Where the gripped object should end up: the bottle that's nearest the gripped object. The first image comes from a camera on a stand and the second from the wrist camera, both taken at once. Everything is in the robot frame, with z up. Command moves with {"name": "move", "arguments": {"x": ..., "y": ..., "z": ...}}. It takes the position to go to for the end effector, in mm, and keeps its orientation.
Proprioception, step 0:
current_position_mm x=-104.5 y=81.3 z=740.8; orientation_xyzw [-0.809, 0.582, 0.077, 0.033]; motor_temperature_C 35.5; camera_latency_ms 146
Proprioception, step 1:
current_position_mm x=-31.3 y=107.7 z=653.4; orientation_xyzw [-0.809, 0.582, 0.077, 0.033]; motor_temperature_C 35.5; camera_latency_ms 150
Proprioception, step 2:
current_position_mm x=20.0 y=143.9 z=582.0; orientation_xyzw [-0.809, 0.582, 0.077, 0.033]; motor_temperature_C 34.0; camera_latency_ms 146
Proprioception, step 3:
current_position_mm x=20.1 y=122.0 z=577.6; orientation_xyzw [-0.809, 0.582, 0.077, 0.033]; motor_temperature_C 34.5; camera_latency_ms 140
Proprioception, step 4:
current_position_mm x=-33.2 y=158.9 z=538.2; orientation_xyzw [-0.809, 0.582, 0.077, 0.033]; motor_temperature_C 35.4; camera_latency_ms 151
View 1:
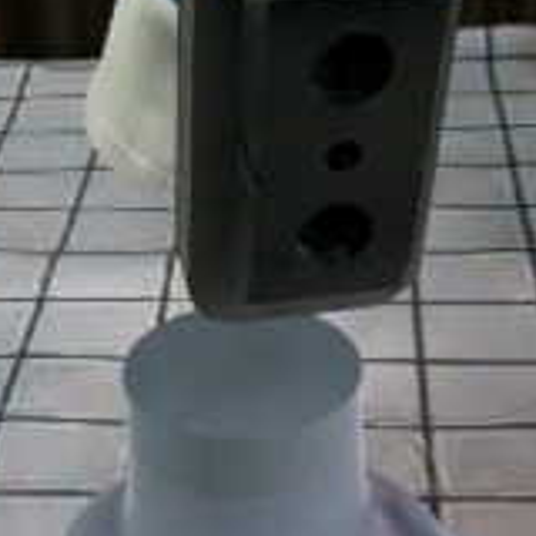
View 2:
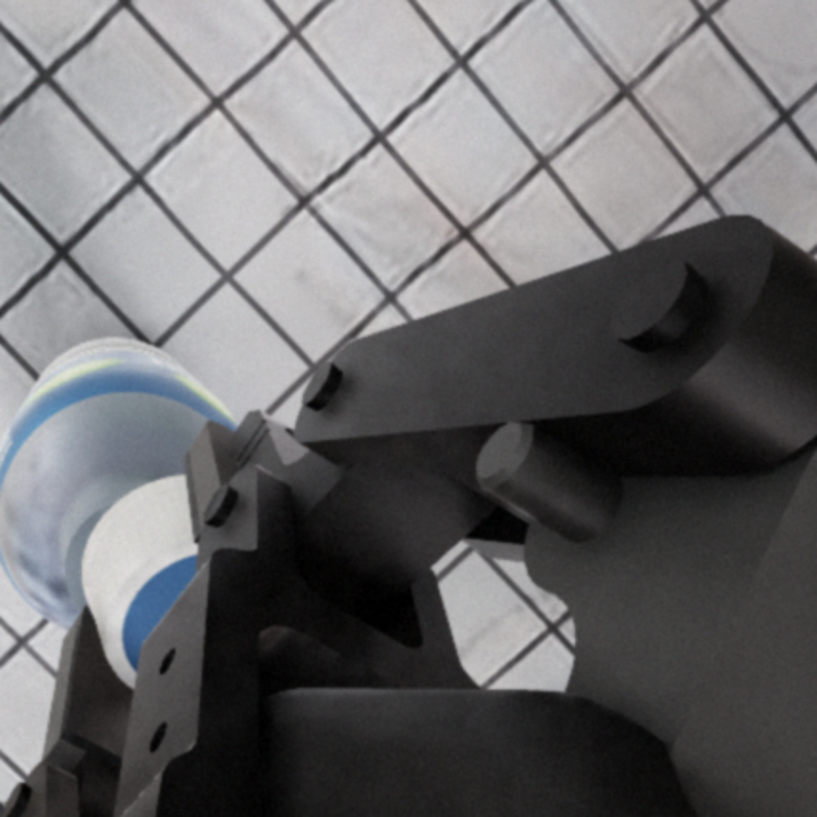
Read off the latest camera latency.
151 ms

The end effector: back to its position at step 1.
{"name": "move", "arguments": {"x": -31.3, "y": 107.7, "z": 653.4}}

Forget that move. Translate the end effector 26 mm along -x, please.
{"name": "move", "arguments": {"x": -59.2, "y": 158.9, "z": 538.2}}
